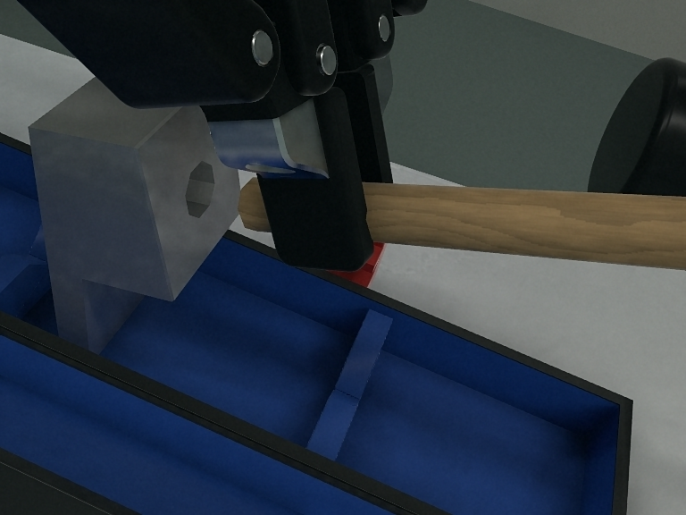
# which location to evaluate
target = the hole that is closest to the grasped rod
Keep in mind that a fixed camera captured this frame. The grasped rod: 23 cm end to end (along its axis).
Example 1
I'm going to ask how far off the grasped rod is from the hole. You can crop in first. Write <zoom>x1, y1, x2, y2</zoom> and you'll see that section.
<zoom>150, 130, 300, 280</zoom>
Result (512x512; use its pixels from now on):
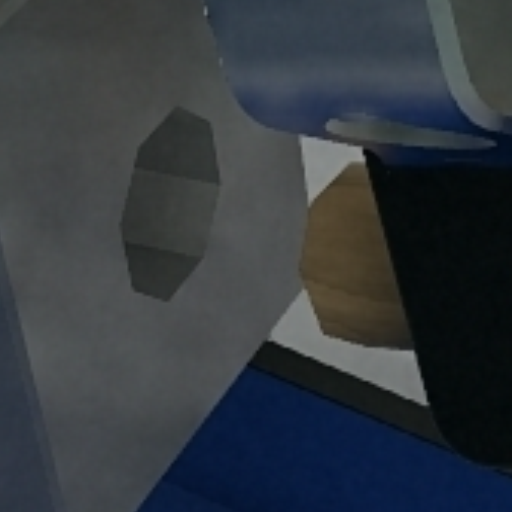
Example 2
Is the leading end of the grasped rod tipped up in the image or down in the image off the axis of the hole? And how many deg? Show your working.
Leading end at (348, 254)
10 mm back along its center line: (469, 263)
If it were straight, that would be at (481, 282)
The difference has a component of 16.6 px up in the image
At about 14.78 px/mm, that's 16.6 / 14.78 = 1.1 mm
Its back end leans asin(1.1 / 10) = 6° that way, so its leading end points down in the image
Final answer: 6 deg down
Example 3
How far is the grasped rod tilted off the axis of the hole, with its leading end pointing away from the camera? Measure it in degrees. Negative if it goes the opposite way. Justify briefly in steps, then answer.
If it were straight, the grasped rod would be seen about 67° from end-on
It's seen about 54° from end-on
Its back end leans 67 - 54 = 13° closer to the camera, so its leading end points farther from the camera
Final answer: 13
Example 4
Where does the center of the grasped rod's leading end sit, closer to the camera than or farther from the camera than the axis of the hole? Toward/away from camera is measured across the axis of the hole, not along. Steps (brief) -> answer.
Leading end at (348, 254), hole at (172, 204)
Gap along the axis ≈ 12.3 mm
Pushed straight in, it lands at (189, 221)
Its miss has a component of 20.2 px farther from the camera
Scale that way ≈ 6.66 px/mm
Offset = 20.2 / 6.66 = 3.0 mm
Final answer: Farther
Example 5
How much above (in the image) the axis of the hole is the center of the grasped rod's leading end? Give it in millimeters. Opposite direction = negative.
-0.9
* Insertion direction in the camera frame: [-0.94, -0.21, 0.26]
